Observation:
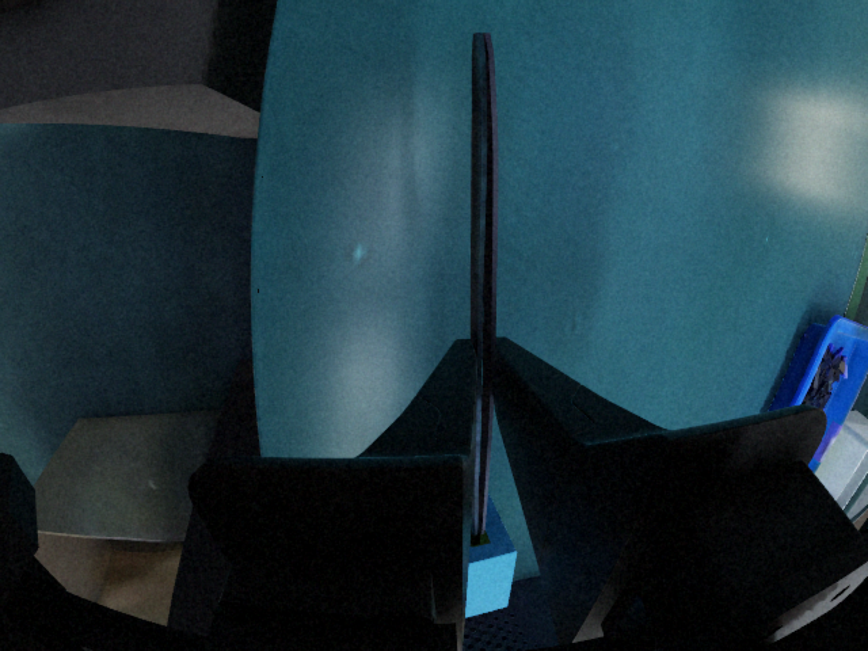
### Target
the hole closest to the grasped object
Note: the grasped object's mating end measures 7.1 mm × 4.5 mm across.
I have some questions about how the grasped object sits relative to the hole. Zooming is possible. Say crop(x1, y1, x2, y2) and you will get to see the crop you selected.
crop(390, 450, 530, 590)
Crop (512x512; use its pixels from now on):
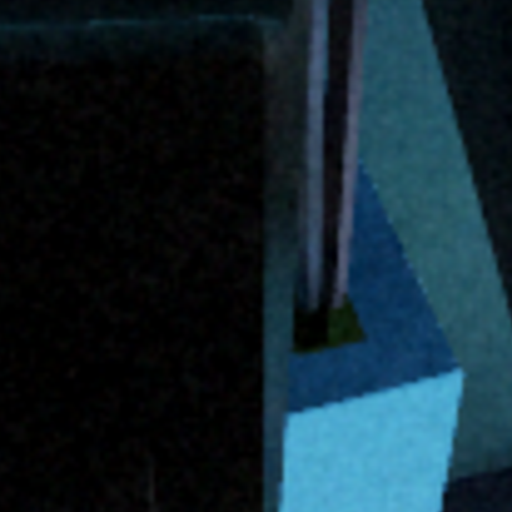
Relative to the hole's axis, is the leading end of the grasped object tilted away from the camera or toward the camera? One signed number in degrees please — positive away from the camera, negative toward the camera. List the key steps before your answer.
If it were straight, the grasped object would be seen about 38° from end-on
It's seen about 33° from end-on
Its rear end leans 38 - 33 = 5° toward the camera, so its leading end points away from the camera
Answer: +5
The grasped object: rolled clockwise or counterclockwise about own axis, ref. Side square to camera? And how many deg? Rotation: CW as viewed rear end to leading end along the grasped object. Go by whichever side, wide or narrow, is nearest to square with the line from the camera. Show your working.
Across its leading end, its midline runs from [297, 293] to [336, 285]
Square to the camera, that would run from [297, 288] to [337, 290]
So it's rolled about 15° counterclockwise
Answer: Counterclockwise, 15°
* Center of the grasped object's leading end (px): [317, 289]
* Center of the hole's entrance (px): [313, 309]
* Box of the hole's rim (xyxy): [266, 267, 360, 352]
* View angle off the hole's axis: 37°
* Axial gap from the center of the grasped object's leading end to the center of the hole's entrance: 2.5 mm
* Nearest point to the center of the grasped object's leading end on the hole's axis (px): [313, 294]
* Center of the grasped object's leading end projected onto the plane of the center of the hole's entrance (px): [316, 303]
